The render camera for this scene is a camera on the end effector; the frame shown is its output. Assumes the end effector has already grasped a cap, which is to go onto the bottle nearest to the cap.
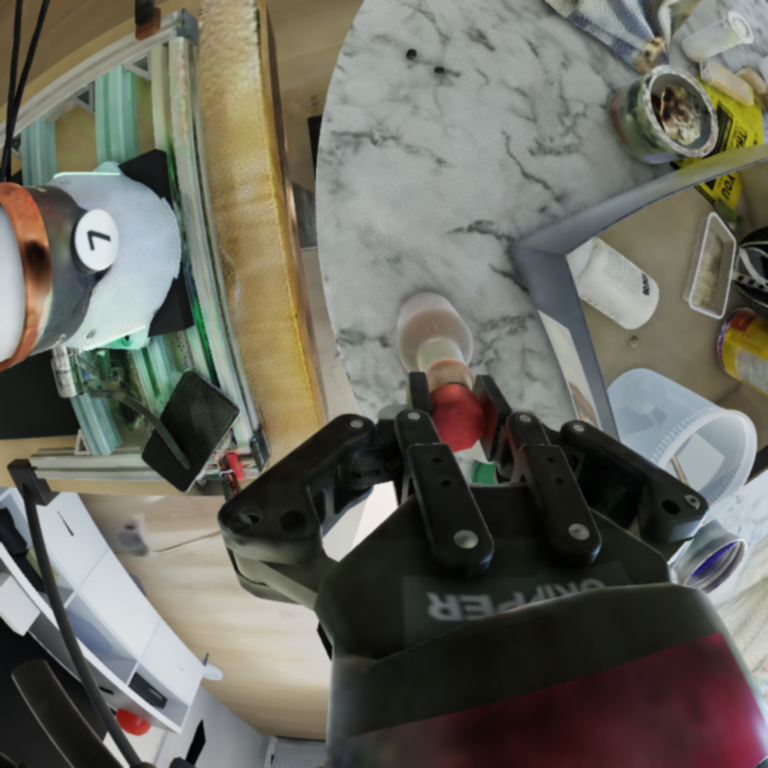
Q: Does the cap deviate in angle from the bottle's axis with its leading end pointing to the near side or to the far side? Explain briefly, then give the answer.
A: If it were straight, the cap would be seen about 26° from end-on
It's seen about 31° from end-on
Its rear end leans 31 - 26 = 5° to the far side, so its leading end points to the near side
Answer: Near side
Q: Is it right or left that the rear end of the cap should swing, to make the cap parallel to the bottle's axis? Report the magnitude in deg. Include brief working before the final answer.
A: Leading end at [450, 409]
10 mm back along its center line: [453, 422]
If it were straight, that would be at [452, 420]
The difference has a component of 0.1 px right
At about 2.49 px/mm, that's 0.1 / 2.49 = 0.0 mm
Its rear end leans asin(0.0 / 10) = 0° that way
Answer: 0°
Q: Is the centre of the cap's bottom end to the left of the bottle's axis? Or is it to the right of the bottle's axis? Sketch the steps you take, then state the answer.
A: Leading end at [450, 409], bottle at [452, 400]
Gap along the axis ≈ 7.7 mm
Pushed straight on, it lands at [448, 402]
Its miss has a component of 5.0 px left
Scale that way ≈ 2.26 px/mm
Offset = 5.0 / 2.26 = 2.2 mm
Answer: Left
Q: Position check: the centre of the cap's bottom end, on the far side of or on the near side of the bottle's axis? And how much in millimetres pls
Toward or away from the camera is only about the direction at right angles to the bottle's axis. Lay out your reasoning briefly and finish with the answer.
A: Leading end at [450, 409], bottle at [452, 400]
Gap along the axis ≈ 7.7 mm
Pushed straight on, it lands at [448, 402]
Its miss has a component of 0.0 px to the far side
Scale that way ≈ 2.05 px/mm
Offset = 0.0 / 2.05 = 0.0 mm
Answer: 0.0 mm
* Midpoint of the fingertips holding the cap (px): [446, 393]
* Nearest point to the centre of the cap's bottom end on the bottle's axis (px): [455, 408]
